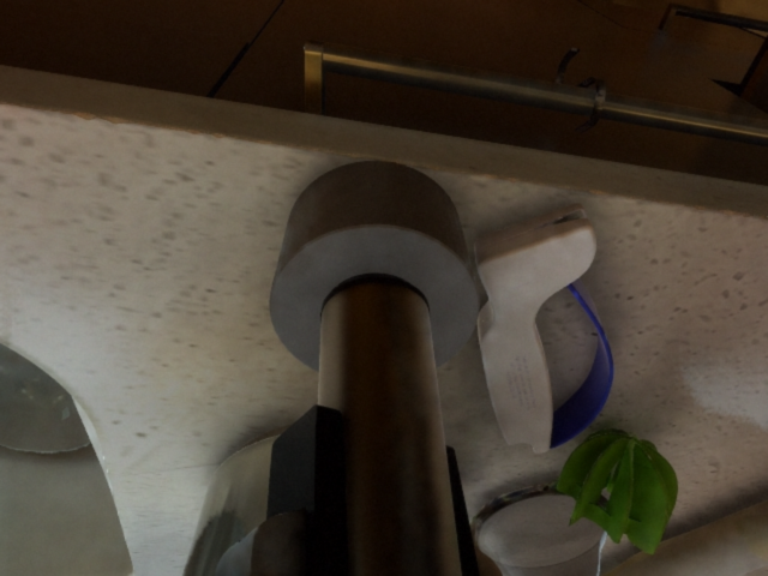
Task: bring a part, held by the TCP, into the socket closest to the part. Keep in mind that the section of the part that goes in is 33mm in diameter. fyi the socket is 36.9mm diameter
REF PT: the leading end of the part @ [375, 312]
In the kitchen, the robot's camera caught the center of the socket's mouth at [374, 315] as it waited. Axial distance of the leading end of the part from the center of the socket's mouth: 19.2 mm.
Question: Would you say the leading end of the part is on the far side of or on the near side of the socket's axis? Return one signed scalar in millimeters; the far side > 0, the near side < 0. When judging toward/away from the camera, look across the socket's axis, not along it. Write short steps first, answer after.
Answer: Leading end at [375, 312], socket at [374, 315]
Gap along the axis ≈ 19.2 mm
Pushed straight in, it lands at [374, 274]
Its miss has a component of 40.4 px to the near side
Scale that way ≈ 2.29 px/mm
Offset = 40.4 / 2.29 = 17.6 mm
=> -17.6
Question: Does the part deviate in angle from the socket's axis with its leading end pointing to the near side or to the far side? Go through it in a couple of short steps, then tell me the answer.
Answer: Leading end at [375, 312]
50 mm back along its center line: [381, 478]
If it were straight, that would be at [376, 458]
The difference has a component of 23.8 px to the far side
At about 2.48 px/mm, that's 23.8 / 2.48 = 9.6 mm
Its rear end leans asin(9.6 / 50) = 11° that way, so its leading end points to the near side
=> near side
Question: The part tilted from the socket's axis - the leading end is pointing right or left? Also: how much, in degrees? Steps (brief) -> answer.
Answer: Leading end at [375, 312]
50 mm back along its center line: [381, 478]
If it were straight, that would be at [376, 458]
The difference has a component of 5.4 px right
At about 4.32 px/mm, that's 5.4 / 4.32 = 1.2 mm
Its rear end leans asin(1.2 / 50) = 1° that way, so its leading end points left
=> 1 degree left
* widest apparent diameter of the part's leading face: 109 px
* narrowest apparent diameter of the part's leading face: 68 px
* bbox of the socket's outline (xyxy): [322, 272, 426, 352]
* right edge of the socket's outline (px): [427, 314]
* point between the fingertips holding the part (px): [364, 440]
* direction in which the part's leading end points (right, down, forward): [-0.04, -0.76, 0.65]
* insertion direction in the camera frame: [-0.02, -0.62, 0.79]
